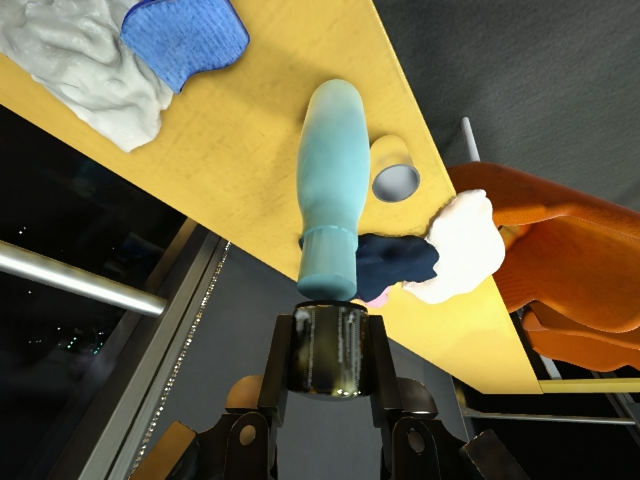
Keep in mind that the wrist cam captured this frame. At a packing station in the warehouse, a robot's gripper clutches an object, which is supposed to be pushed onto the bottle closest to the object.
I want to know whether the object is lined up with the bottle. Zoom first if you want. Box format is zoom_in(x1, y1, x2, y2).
zoom_in(240, 220, 440, 420)
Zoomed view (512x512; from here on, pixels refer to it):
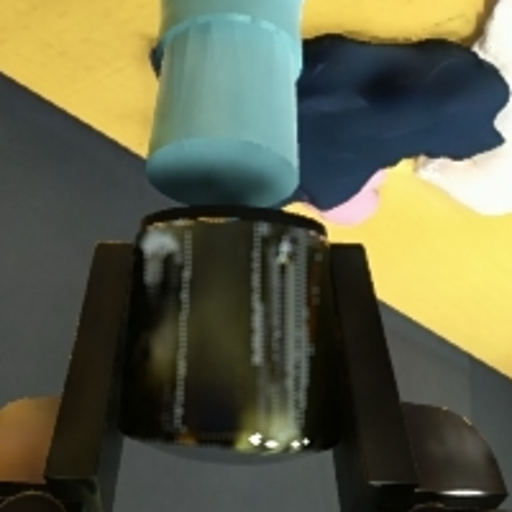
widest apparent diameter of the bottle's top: 155 px
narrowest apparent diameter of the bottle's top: 72 px
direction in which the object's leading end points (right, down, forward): [0.06, -0.85, 0.52]
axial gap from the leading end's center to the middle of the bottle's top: 10.6 mm
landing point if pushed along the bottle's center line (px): (234, 179)
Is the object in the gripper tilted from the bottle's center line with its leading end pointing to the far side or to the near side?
near side
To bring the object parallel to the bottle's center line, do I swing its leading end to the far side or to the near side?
far side
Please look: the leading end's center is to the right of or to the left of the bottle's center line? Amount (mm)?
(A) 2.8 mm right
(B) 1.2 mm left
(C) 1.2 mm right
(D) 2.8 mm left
A
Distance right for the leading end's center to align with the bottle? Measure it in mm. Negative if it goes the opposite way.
-2.8
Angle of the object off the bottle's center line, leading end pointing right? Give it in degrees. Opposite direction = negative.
0
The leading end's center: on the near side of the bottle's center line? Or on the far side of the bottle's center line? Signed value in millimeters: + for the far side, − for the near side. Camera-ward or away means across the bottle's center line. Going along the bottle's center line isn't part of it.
-0.3
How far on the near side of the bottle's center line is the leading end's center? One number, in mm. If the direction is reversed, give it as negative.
0.3
